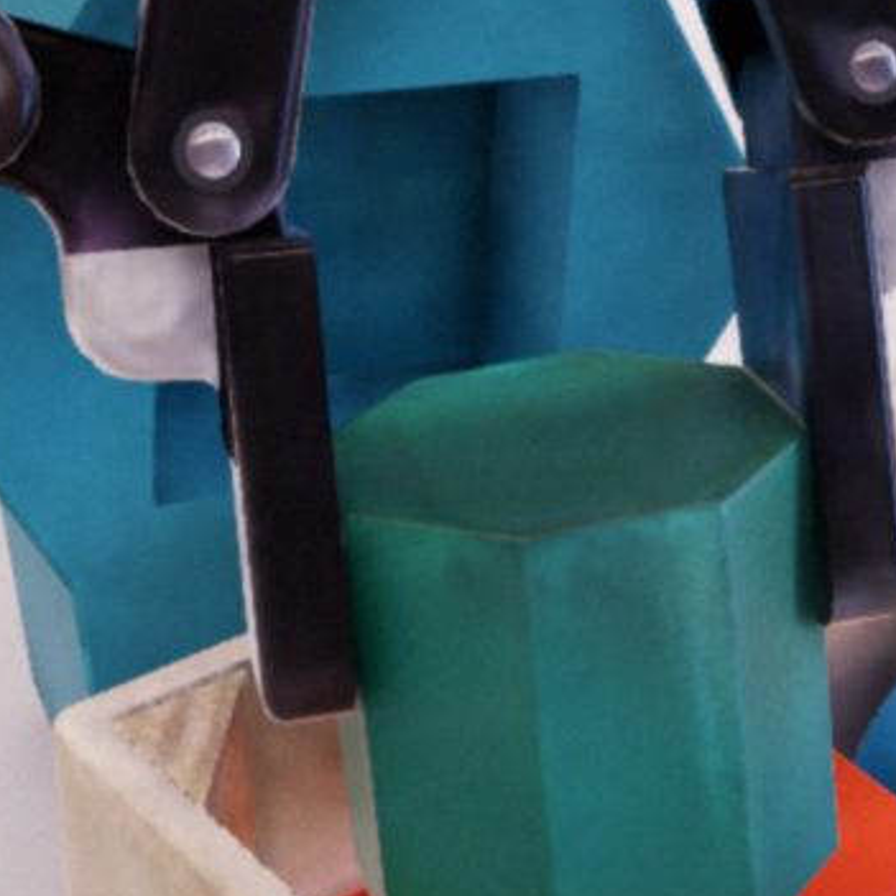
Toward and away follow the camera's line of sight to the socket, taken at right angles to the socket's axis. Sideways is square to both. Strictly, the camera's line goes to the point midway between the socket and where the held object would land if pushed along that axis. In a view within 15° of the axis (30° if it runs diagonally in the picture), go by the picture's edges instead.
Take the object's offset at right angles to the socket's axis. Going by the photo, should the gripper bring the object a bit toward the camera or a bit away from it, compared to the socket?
A bit toward the camera, 7 mm.
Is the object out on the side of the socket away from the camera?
Yes
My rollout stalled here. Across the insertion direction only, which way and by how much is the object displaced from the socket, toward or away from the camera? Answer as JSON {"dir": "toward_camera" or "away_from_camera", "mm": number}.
{"dir": "away_from_camera", "mm": 7}
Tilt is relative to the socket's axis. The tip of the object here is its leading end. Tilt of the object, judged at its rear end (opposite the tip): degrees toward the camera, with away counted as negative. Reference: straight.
12°
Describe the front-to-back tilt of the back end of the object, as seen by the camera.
Leaning toward the camera
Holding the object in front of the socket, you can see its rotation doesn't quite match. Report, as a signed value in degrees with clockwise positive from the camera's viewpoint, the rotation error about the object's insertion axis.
-6 degrees
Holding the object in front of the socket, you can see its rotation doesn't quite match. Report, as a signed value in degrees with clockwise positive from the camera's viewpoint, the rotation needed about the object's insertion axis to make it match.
+6 degrees
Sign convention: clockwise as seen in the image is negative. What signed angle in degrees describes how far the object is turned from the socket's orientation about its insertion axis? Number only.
6
